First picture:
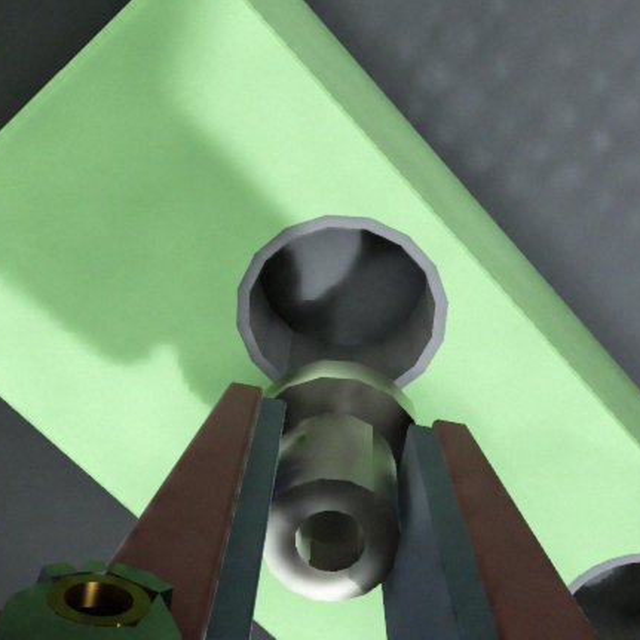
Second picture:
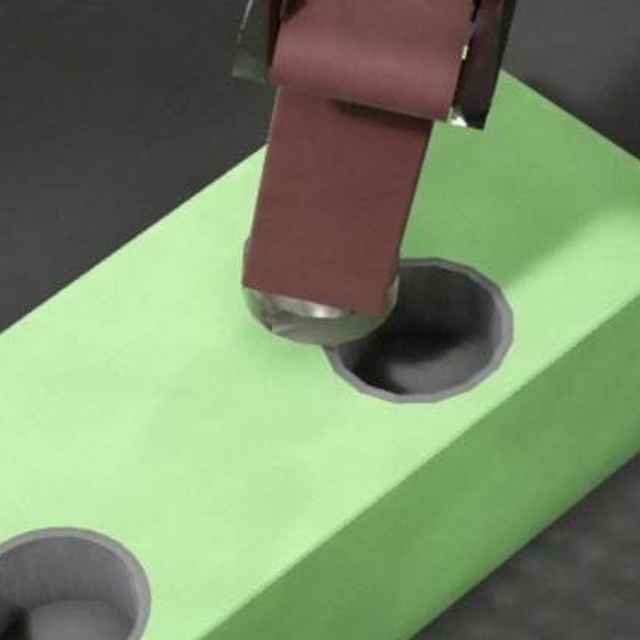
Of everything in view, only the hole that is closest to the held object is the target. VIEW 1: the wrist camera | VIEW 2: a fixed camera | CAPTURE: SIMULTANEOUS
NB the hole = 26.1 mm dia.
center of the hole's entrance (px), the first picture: (341, 314)
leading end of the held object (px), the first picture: (335, 441)
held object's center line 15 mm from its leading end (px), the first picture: (331, 491)
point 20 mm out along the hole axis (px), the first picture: (338, 382)
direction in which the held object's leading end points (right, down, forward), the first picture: [0.05, -0.31, 0.95]
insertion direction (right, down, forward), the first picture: [0.04, -0.43, 0.90]
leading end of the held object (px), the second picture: (319, 286)
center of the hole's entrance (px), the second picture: (417, 329)
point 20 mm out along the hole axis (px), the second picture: (409, 241)
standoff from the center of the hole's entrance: 11 mm
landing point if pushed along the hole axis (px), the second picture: (325, 332)
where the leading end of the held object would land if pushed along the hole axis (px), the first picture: (336, 402)
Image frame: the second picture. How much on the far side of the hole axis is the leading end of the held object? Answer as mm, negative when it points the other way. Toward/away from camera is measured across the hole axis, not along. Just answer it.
1
